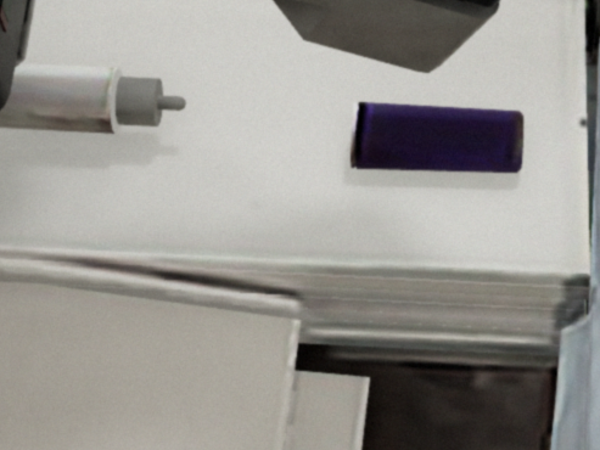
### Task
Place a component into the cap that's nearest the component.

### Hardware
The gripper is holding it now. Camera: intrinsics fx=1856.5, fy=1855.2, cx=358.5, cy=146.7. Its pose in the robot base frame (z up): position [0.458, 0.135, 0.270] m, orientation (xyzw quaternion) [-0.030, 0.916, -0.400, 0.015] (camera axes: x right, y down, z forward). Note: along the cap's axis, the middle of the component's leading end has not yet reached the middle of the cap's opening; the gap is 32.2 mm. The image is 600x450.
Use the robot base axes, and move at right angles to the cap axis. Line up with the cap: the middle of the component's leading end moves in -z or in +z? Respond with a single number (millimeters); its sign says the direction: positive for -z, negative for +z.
+4.8
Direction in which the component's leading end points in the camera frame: [1.00, 0.05, -0.08]
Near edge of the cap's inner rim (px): [351, 135]
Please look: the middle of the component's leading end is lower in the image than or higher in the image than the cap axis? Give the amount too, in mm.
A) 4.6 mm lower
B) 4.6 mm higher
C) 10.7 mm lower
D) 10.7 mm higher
B
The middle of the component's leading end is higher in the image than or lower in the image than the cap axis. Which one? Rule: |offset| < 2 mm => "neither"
Higher
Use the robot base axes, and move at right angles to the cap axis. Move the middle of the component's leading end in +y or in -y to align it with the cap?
+y
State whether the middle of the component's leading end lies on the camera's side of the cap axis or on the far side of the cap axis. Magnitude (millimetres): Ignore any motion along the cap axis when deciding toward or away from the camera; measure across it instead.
Can't tell exactly from this view: probably between 7.0 mm to the camera's side and 11.0 mm to the far side. I'd look again from closer, or from another side.
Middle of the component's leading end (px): [186, 103]
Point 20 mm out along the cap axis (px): [249, 130]
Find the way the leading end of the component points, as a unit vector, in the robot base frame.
[-1.00, 0.02, 0.01]
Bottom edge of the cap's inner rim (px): [351, 162]
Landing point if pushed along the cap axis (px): [353, 110]
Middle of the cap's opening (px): [352, 135]
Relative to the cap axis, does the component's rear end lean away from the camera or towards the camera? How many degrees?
Away, 1 deg
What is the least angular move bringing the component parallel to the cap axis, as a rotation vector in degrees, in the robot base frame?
[0, -1, 1]
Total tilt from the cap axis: 1 deg
